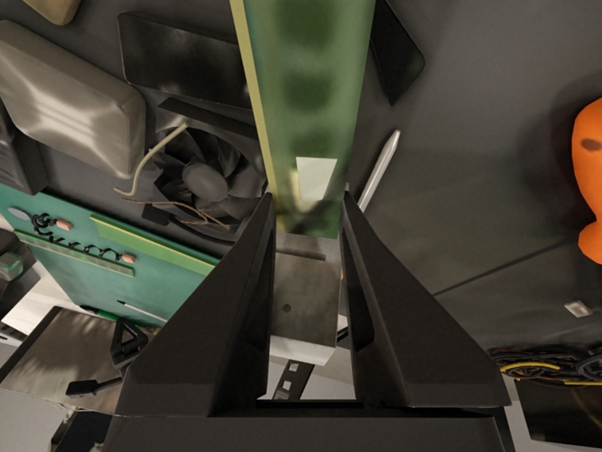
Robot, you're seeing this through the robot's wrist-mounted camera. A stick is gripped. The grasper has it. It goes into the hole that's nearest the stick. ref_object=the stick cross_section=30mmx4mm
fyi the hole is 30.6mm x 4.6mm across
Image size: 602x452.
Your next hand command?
Tilt the stick's back end 5° to the right and 6° away from the viewer, pivoting on its leading end. Move the stick 3.7 mm to the left and 3.7 mm toward the viewer. Then push it straight in.

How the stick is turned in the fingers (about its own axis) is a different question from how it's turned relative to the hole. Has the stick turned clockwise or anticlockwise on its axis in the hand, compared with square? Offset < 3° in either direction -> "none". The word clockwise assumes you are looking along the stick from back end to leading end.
clockwise

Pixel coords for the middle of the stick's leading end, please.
(308, 232)

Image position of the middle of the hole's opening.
(298, 253)

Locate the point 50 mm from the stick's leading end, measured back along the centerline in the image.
(306, 158)

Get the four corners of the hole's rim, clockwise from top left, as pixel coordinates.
(272, 244), (326, 254), (325, 261), (270, 251)

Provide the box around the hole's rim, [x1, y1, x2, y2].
[270, 244, 326, 261]

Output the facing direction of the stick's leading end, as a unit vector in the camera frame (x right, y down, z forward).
[0.04, 0.54, 0.84]

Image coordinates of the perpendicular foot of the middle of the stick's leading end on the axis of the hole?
(300, 237)

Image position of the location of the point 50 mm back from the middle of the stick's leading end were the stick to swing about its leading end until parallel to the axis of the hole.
(320, 150)
